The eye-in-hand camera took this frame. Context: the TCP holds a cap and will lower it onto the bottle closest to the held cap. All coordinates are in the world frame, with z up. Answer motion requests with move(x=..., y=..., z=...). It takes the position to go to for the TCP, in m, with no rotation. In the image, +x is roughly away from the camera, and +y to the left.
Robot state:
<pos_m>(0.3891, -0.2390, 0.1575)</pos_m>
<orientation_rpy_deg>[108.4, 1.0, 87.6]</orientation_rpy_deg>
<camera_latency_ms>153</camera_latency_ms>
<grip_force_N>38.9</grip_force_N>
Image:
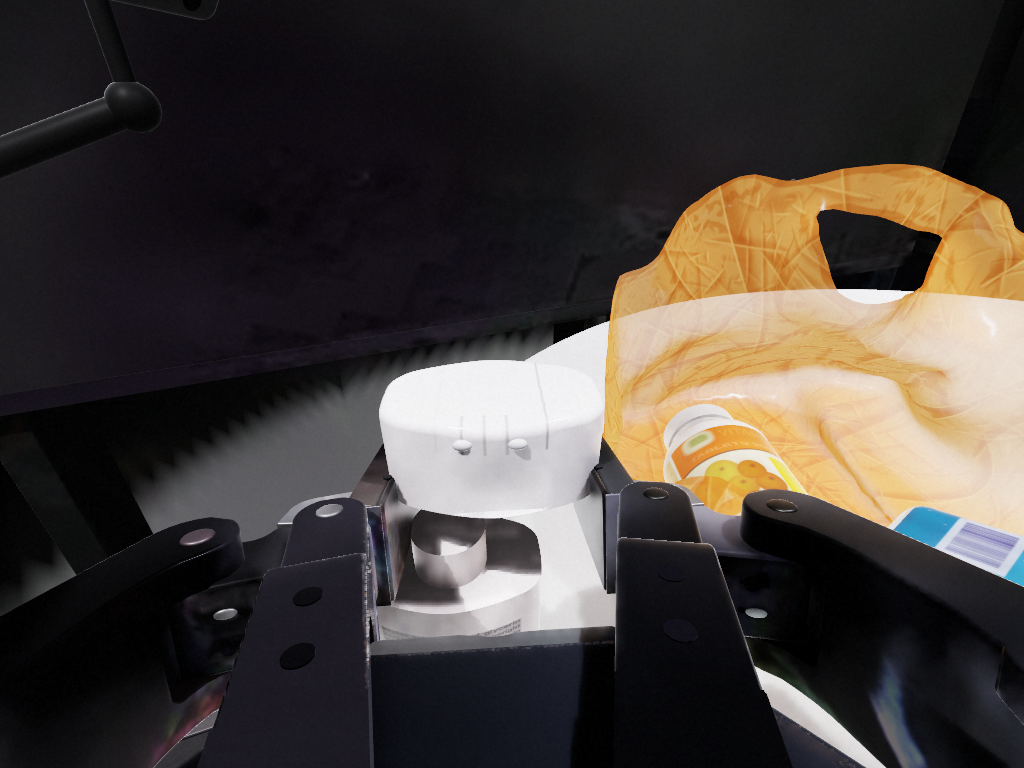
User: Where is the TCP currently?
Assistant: (0.3891, -0.2390, 0.1575)
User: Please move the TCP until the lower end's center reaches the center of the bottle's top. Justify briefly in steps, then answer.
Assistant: Now at (0.3891, -0.2390, 0.1575)
Move by (-0.0014, 0.0118, -0.0147)
x: 0.3891 - 0.0014 = 0.3877
y: -0.2390 + 0.0118 = -0.2272
z: 0.1575 - 0.0147 = 0.1428
Answer: move(x=0.3877, y=-0.2272, z=0.1428)
